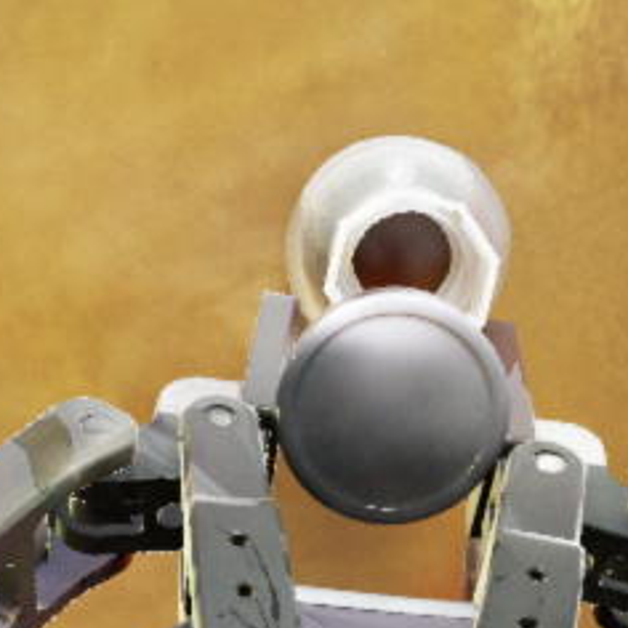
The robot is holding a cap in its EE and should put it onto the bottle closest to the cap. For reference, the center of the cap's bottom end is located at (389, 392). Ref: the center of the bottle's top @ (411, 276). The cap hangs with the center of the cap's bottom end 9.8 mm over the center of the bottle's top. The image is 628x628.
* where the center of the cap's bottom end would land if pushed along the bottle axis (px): (387, 382)
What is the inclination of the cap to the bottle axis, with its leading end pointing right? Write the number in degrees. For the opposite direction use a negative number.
0
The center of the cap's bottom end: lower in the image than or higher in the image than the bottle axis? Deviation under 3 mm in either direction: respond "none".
lower
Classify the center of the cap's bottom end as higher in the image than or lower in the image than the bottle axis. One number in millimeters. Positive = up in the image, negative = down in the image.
-18.4
